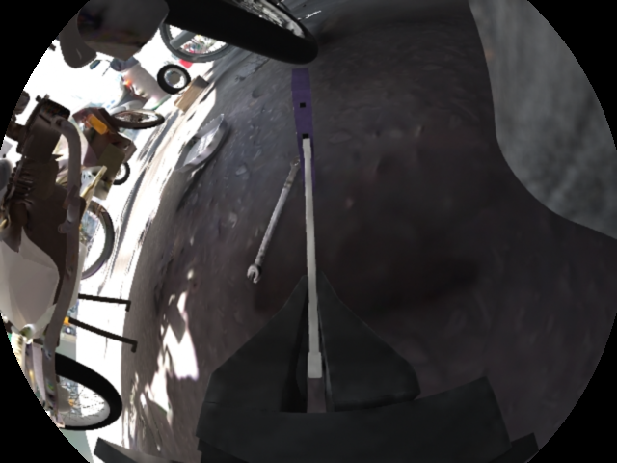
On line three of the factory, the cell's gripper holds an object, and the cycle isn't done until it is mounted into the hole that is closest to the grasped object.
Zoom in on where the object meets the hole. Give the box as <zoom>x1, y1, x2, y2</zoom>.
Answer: <zoom>240, 90, 350, 200</zoom>
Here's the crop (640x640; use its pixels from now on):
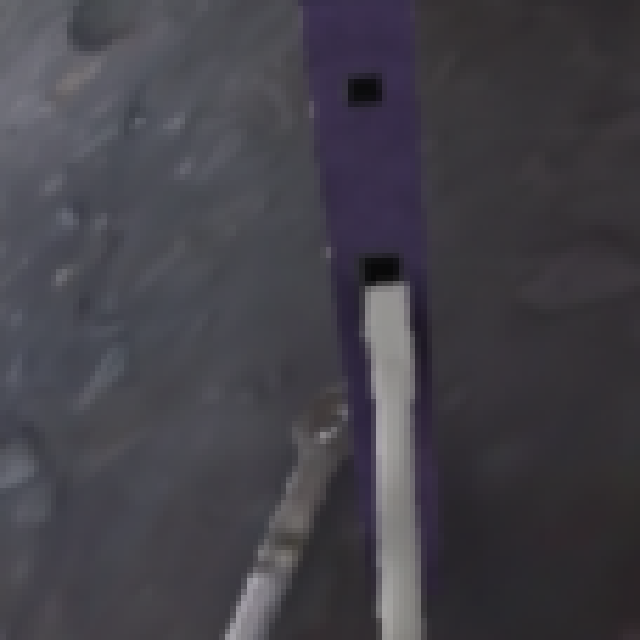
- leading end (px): (389, 306)
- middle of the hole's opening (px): (381, 300)
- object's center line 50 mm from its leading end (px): (401, 604)
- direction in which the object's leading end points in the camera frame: [-0.03, -0.89, 0.46]
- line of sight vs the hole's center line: 41°
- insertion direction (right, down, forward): [-0.04, -0.90, 0.43]
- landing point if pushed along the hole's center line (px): (388, 278)
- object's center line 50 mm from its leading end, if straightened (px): (408, 613)
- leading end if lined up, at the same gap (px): (383, 328)
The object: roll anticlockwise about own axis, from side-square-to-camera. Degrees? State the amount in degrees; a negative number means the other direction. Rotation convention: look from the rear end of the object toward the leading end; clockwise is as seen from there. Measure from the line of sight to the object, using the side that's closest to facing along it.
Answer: +3
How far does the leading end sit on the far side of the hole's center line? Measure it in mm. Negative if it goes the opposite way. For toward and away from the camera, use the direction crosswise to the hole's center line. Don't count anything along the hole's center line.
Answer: -4
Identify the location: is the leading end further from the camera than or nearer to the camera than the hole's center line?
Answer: nearer
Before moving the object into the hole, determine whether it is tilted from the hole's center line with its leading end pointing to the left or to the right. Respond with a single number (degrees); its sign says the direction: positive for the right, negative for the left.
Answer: +1
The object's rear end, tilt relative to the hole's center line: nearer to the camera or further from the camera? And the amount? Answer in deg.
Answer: nearer, 2°
